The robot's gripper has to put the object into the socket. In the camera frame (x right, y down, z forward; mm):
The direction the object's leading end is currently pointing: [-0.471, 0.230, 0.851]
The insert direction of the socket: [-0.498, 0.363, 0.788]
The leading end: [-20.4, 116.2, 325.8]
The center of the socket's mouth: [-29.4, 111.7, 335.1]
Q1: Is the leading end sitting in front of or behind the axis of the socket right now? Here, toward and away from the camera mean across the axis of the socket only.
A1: Behind

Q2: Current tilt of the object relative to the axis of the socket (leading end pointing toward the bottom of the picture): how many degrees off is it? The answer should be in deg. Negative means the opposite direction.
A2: -7.9

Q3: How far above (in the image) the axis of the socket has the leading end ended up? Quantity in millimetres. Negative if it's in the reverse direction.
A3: -8.8

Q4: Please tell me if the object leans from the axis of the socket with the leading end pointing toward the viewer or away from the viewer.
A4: Away
